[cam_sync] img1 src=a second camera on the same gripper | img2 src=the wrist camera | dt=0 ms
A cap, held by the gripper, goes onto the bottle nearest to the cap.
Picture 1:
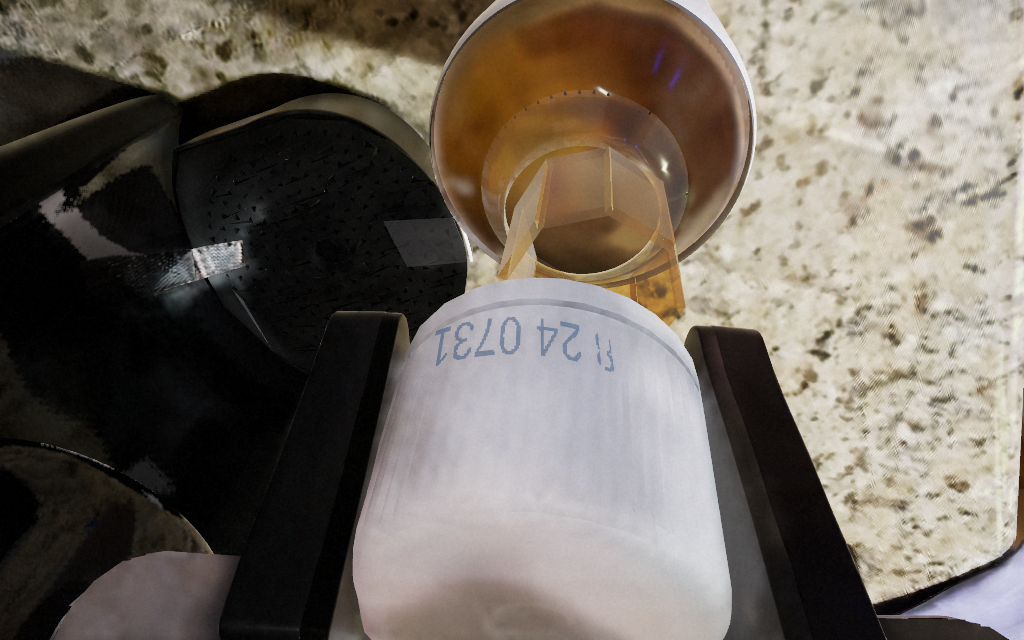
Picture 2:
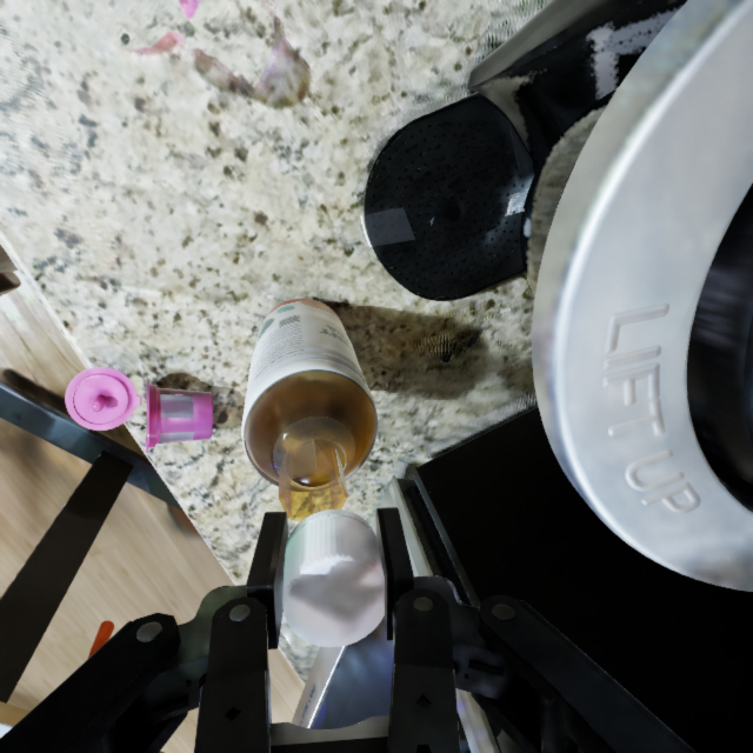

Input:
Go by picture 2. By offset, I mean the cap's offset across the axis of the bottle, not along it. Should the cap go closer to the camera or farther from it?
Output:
Closer
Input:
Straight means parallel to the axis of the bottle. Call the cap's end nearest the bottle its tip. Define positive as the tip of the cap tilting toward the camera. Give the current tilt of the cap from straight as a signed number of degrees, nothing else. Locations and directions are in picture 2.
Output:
-7
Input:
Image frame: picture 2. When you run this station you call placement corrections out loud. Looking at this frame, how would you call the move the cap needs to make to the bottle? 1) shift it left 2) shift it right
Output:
1
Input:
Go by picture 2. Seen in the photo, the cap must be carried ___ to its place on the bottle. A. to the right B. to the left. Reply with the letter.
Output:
B
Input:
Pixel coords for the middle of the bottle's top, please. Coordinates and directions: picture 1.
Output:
(591, 292)
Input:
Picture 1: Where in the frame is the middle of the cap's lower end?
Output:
(547, 396)
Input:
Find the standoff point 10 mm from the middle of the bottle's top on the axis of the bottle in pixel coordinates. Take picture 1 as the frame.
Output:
(590, 333)
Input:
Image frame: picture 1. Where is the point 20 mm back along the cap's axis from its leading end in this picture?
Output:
(533, 573)
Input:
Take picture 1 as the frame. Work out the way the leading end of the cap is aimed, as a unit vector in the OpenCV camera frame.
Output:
[0.10, -0.63, 0.77]
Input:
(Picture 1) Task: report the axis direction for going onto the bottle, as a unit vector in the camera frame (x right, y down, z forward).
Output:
[0.11, -0.54, 0.83]
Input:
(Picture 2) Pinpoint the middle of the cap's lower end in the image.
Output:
(332, 551)
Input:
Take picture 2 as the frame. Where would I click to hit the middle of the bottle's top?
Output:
(313, 497)
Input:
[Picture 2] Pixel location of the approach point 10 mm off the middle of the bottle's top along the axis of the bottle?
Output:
(315, 514)
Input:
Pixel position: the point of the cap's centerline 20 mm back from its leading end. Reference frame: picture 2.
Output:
(336, 593)
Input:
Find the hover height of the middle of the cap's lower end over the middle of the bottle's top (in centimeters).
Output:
2.6 cm
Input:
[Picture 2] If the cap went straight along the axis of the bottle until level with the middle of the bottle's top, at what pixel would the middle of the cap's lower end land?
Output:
(325, 502)
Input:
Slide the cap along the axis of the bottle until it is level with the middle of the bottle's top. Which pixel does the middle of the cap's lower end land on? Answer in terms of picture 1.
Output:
(561, 273)
